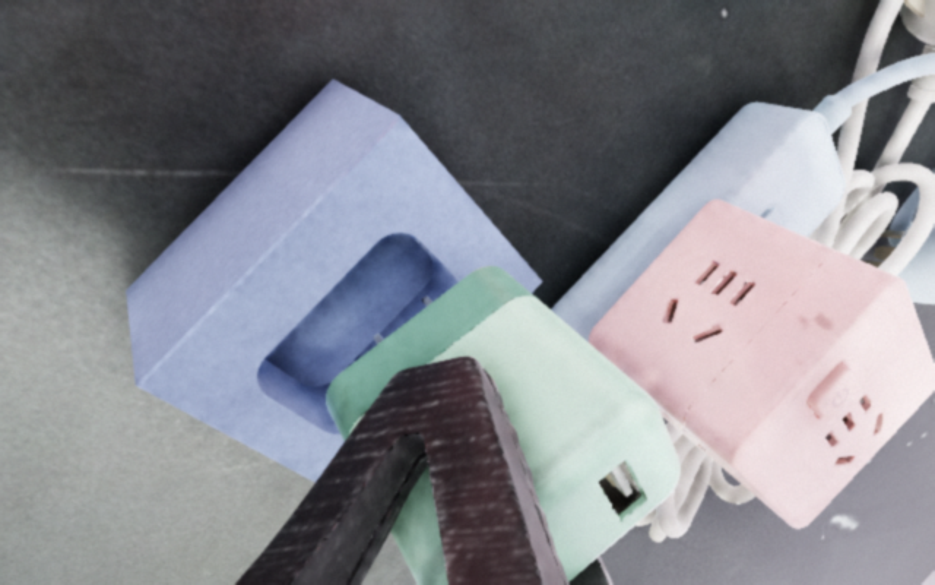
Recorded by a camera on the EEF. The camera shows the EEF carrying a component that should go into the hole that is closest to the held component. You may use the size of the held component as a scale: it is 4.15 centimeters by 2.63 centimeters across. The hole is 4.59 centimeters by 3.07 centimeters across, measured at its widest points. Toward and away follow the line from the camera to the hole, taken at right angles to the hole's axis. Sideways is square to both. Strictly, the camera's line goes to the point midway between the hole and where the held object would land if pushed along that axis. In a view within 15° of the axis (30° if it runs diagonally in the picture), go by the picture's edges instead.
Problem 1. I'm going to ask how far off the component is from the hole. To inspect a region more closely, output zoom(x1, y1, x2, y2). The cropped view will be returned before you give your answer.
zoom(120, 65, 640, 585)
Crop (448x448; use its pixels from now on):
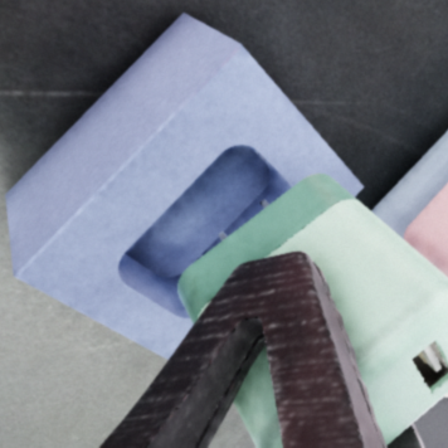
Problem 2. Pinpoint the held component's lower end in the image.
(244, 220)
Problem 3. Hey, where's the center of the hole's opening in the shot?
(215, 235)
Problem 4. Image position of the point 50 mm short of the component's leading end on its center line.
(354, 359)
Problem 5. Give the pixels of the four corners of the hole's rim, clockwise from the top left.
(240, 133), (310, 204), (193, 326), (105, 272)
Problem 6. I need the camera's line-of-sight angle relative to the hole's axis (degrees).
35.2°
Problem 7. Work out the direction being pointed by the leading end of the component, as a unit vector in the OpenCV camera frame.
[-0.47, -0.47, 0.75]
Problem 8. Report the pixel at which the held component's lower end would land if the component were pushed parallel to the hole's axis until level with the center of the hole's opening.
(235, 210)
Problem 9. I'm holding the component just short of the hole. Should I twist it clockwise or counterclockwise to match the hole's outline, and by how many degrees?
Counterclockwise, 9.9 degrees.
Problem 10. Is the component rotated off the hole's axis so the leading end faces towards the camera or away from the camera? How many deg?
Towards, 3.6°
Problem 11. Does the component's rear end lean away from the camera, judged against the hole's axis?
Yes
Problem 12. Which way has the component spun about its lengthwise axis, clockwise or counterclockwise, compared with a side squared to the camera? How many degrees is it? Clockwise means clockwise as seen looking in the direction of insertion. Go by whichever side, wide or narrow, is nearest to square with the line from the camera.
Clockwise, 0.9°
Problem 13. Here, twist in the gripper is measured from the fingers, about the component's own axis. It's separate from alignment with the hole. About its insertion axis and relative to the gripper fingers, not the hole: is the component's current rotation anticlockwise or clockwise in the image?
clockwise
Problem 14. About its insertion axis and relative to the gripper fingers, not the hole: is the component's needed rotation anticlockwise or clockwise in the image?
anticlockwise
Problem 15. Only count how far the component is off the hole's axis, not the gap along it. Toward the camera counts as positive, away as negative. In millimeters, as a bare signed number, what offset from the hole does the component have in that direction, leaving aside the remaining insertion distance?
2.5
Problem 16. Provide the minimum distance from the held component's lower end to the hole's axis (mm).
8.4 mm
